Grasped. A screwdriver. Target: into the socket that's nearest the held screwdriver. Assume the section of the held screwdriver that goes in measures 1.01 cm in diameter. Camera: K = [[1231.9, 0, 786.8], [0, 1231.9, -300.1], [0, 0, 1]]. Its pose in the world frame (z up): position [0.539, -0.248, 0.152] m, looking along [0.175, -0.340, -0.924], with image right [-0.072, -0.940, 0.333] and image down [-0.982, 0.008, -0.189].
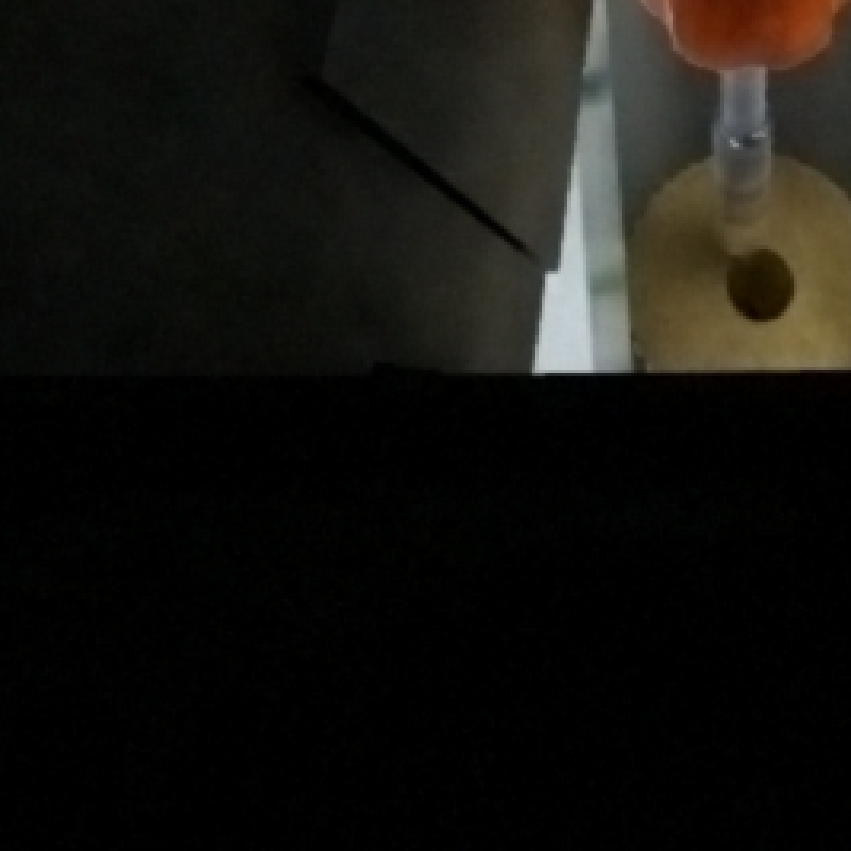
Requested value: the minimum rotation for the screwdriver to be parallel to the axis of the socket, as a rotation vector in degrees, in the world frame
[10, -3, -6]

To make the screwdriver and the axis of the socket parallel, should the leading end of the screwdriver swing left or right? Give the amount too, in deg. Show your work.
Leading end at (739, 255)
50 mm back along its center line: (741, 146)
If it were straight, that would be at (802, 149)
The difference has a component of 59.5 px left
At about 5.68 px/mm, that's 59.5 / 5.68 = 10.5 mm
Its tail end leans asin(10.5 / 50) = 12° that way, so its leading end points right
Answer: left, 12°

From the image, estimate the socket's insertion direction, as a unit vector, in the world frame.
[-0.53, 0.00, -0.85]

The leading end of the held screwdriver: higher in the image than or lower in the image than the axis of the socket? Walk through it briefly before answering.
Leading end at (739, 255), socket at (760, 283)
Gap along the axis ≈ 1.9 mm
Pushed straight in, it lands at (737, 259)
Its miss has a component of 22.5 px up in the image
Scale that way ≈ 5.17 px/mm
Offset = 22.5 / 5.17 = 4.4 mm
Answer: higher

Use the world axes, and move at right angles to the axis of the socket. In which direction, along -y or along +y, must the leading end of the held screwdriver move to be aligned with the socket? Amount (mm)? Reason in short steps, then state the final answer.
Move right ≈ 4.8 mm, along [-0.21, -0.97, 0.13]
Move down in the image ≈ 4.3 mm, along [-0.82, 0.24, 0.51]
y: 4.8 × -0.97 + 4.3 × 0.24 = -3.6 mm
Answer: -y, 3.6 mm

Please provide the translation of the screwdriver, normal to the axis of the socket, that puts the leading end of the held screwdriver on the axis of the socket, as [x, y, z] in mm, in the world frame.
[-4.6, -3.6, 2.8]

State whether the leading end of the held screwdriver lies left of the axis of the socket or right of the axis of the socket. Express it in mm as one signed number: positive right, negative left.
-4.8

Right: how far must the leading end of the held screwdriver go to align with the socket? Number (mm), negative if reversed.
+4.8
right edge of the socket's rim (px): (794, 286)
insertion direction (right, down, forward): [-0.24, 0.68, 0.69]
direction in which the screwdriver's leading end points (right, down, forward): [-0.04, 0.70, 0.72]
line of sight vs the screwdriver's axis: 20°
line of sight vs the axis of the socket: 23°
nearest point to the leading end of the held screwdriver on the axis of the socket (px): (762, 280)
